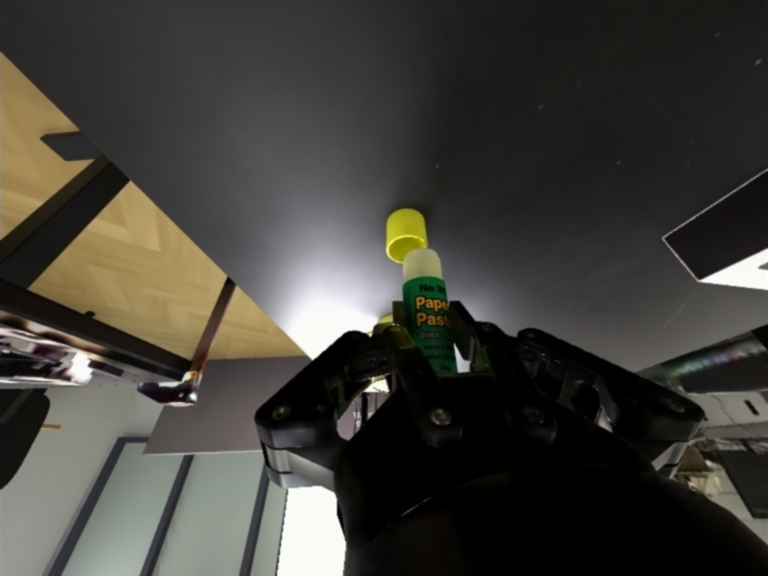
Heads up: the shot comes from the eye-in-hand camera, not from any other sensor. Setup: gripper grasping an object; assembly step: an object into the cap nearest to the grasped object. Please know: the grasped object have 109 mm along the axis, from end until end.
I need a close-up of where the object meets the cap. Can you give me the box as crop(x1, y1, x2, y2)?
crop(250, 170, 480, 400)
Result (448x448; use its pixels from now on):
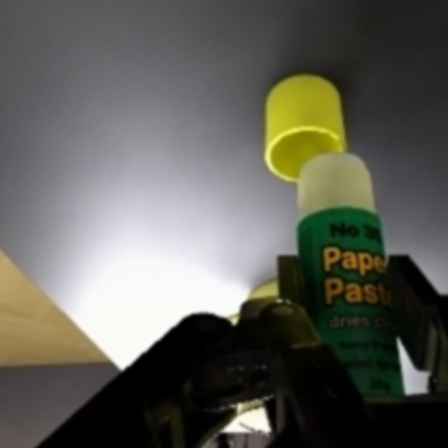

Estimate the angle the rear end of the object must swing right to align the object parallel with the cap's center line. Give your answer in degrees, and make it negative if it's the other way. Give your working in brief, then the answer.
Leading end at (332, 170)
50 mm back along its center line: (344, 294)
If it were straight, that would be at (343, 288)
The difference has a component of 0.9 px right
At about 3.07 px/mm, that's 0.9 / 3.07 = 0.3 mm
Its rear end leans asin(0.3 / 50) = 0° that way
Answer: 0

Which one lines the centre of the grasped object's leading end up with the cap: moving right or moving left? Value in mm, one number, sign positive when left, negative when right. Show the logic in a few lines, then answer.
Leading end at (332, 170), cap at (306, 156)
Gap along the axis ≈ 3.2 mm
Pushed straight in, it lands at (331, 163)
Its miss has a component of 25.1 px right
Scale that way ≈ 2.64 px/mm
Offset = 25.1 / 2.64 = 9.5 mm
Answer: 9.5

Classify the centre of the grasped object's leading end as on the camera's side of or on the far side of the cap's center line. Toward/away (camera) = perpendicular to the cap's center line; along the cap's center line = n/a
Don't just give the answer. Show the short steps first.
Leading end at (332, 170), cap at (306, 156)
Gap along the axis ≈ 3.2 mm
Pushed straight in, it lands at (331, 163)
Its miss has a component of 9.7 px away from the camera
Scale that way ≈ 1.75 px/mm
Offset = 9.7 / 1.75 = 5.5 mm
Answer: far side

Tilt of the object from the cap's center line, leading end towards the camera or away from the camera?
towards

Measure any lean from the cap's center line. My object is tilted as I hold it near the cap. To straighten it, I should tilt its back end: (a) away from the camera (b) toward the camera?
b
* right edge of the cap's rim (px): (343, 153)
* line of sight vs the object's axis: 57°
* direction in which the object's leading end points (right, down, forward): [-0.02, -0.89, 0.45]
